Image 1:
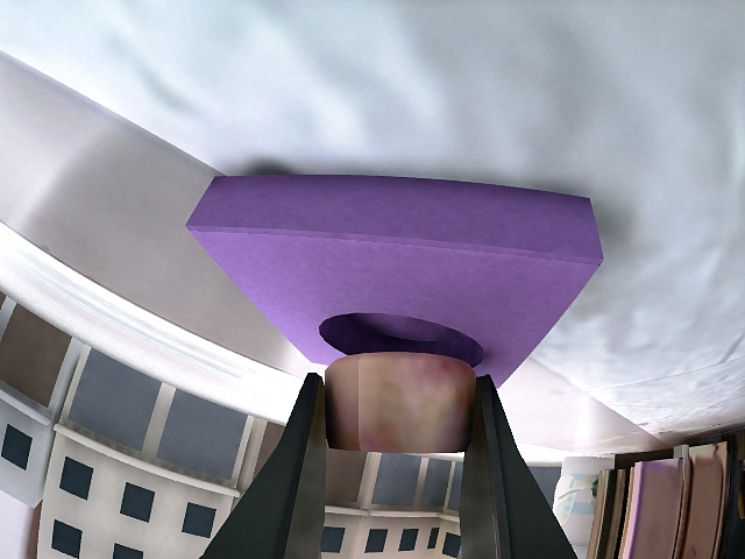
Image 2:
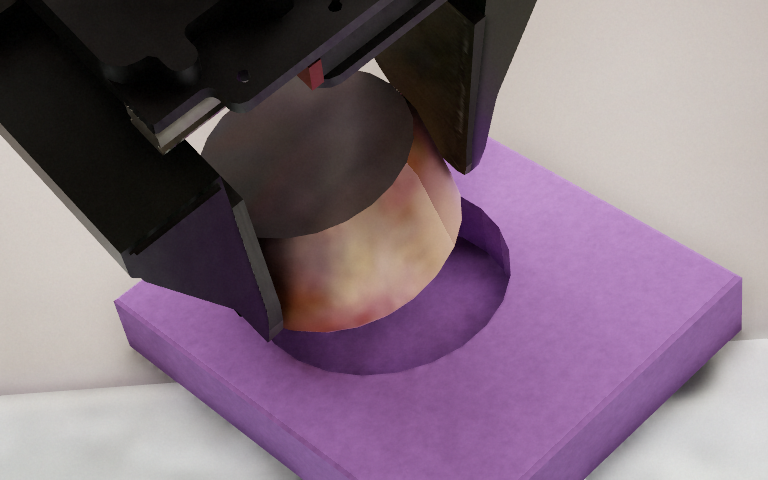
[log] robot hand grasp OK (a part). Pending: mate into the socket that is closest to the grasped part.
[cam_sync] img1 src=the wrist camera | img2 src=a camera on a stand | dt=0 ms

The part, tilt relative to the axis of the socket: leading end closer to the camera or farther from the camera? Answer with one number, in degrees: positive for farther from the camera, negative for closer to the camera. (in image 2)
3

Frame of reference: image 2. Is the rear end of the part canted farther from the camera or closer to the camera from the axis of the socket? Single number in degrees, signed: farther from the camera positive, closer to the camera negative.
-3

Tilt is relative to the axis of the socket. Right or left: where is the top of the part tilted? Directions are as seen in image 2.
left

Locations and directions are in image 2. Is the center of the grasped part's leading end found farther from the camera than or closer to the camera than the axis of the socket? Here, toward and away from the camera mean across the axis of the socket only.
farther
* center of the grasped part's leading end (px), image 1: (400, 371)
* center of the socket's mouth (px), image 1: (400, 349)
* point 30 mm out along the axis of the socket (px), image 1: (384, 434)
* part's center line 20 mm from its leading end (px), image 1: (398, 424)
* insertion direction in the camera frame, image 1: [0.20, -0.85, 0.48]
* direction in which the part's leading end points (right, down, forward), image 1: [0.05, -0.88, 0.47]
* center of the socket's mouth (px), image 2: (380, 274)
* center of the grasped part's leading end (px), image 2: (343, 238)
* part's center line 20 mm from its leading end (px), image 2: (317, 180)
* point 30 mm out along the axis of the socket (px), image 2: (360, 177)
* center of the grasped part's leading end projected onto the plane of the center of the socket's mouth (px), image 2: (346, 253)
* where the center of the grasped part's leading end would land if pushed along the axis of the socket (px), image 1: (402, 358)

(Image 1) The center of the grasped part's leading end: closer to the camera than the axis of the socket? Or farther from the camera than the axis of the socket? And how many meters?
0.0105 m farther

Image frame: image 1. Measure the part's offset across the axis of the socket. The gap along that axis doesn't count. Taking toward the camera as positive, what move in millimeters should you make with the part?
10.5 mm

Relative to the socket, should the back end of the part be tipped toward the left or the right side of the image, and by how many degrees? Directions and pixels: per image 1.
Toward the left side, 8 degrees

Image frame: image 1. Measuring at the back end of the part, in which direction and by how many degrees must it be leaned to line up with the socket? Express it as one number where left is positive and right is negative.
+8°
